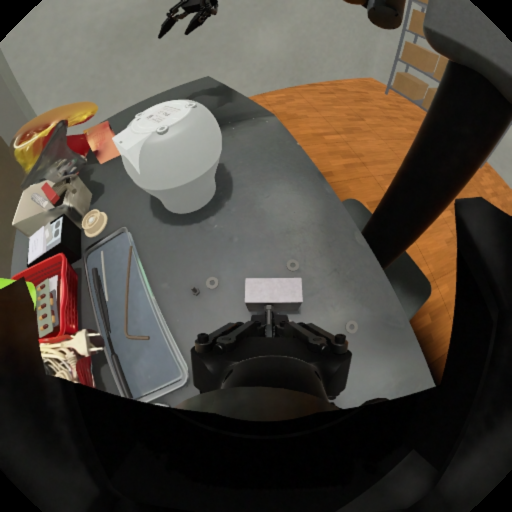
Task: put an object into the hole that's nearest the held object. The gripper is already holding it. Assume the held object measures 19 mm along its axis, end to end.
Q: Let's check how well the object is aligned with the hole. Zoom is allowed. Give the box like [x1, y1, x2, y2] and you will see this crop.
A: [220, 260, 320, 360]
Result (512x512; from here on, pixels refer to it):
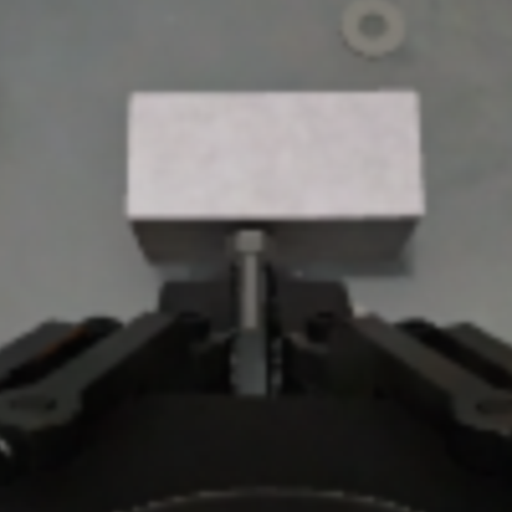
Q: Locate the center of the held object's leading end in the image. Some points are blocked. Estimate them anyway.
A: [250, 237]
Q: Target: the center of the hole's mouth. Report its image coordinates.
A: [250, 236]
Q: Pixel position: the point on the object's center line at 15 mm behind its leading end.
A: [250, 309]
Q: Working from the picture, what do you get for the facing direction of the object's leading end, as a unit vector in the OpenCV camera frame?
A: [0.02, -0.90, 0.44]
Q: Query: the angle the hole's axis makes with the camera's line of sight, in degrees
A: 76.4 degrees
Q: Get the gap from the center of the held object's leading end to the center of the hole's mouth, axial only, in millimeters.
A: 1.2 mm
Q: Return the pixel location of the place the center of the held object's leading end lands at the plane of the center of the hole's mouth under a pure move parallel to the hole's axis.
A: [250, 231]
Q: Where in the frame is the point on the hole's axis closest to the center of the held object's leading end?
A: [250, 242]
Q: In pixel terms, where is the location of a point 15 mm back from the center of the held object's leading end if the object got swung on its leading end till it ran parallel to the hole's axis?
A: [250, 309]
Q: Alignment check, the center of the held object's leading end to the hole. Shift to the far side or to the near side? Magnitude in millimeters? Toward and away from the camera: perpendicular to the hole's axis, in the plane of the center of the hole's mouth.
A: Unclear from this view: probably between 8.0 mm to the near side and 11.0 mm to the far side. I'd look again from closer, or from another side.
